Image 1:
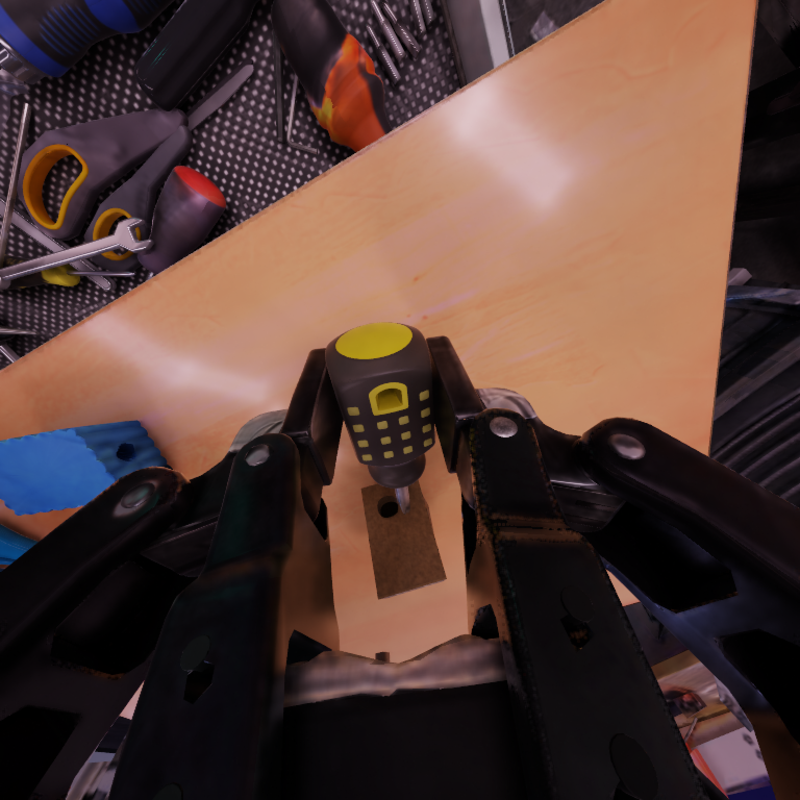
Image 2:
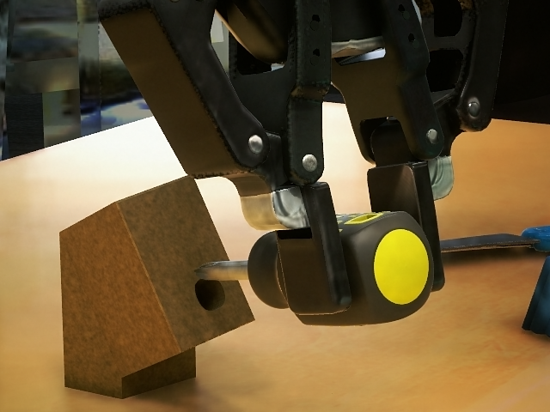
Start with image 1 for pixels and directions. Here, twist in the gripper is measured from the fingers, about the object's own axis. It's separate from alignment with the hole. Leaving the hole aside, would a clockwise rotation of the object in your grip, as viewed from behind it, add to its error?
No
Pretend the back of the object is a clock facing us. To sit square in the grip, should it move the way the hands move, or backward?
It should move the way the hands move, 19°.
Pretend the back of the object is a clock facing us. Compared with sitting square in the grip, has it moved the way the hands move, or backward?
It has moved backward, 19°.
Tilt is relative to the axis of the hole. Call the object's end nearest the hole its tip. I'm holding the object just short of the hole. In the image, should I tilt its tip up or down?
Up
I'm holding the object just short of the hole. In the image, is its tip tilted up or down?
Down
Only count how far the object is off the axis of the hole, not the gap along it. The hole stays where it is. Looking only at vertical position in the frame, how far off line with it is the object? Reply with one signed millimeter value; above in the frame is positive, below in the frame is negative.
-5.4 mm
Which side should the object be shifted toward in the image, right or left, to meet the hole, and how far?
Left, 10.6 mm
